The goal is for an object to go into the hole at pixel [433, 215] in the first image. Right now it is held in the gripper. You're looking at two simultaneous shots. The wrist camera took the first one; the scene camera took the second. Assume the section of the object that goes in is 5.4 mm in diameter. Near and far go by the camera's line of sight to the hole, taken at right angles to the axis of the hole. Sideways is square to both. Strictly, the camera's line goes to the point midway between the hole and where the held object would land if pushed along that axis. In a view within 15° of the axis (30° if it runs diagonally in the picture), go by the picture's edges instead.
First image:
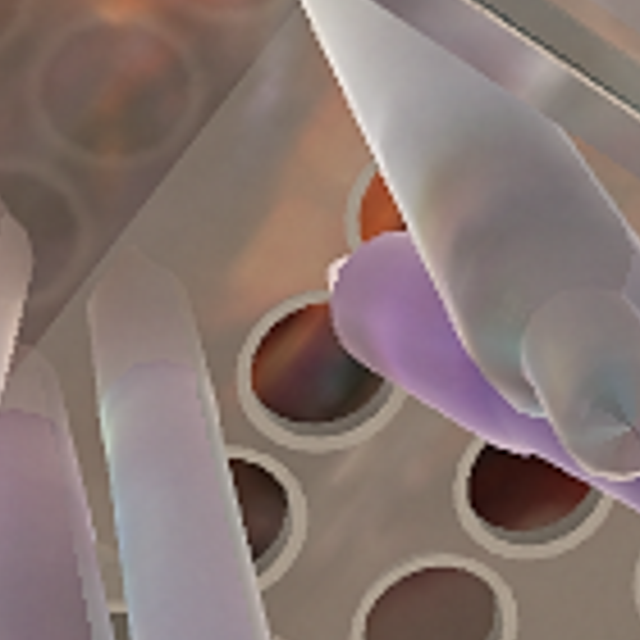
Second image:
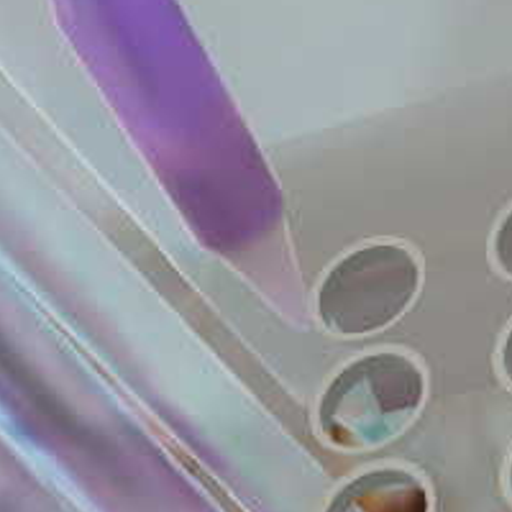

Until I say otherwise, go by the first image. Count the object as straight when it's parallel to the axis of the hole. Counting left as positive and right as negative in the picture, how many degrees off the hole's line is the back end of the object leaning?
-12°
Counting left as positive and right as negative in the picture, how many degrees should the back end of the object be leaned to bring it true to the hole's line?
12°
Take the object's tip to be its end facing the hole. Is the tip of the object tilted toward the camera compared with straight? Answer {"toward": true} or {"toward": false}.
{"toward": false}
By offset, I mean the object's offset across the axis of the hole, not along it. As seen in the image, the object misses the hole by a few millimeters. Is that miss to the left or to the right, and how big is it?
To the left, 8 mm
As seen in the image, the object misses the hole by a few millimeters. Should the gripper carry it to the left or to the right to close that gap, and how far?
To the right, 8 mm
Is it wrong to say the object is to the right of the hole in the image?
Yes
